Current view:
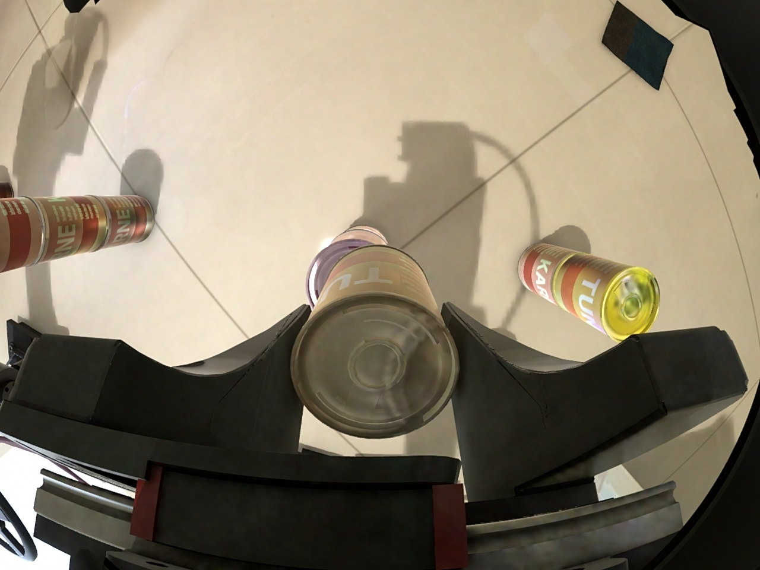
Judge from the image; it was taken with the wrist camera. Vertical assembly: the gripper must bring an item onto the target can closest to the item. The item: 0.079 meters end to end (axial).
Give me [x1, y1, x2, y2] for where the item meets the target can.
[280, 200, 500, 420]
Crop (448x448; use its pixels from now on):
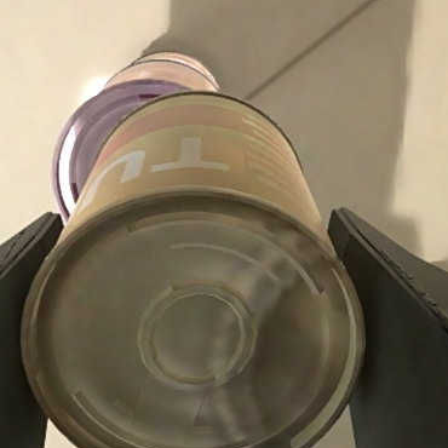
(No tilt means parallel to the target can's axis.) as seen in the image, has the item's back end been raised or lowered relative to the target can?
it's been lowered.
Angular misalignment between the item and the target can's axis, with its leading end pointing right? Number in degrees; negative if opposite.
1
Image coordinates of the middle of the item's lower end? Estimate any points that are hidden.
[197, 195]
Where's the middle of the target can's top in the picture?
[148, 177]
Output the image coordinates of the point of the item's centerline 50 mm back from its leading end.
[195, 281]
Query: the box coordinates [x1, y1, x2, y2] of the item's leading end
[90, 89, 304, 292]
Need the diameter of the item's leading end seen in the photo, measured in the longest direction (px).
214 px
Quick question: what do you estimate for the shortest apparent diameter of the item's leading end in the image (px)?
202 px
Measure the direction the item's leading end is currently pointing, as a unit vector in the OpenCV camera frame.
[0.00, -0.29, 0.96]
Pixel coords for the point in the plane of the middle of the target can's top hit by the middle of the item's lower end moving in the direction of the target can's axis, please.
[196, 180]
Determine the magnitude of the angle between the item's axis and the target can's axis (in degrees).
5°
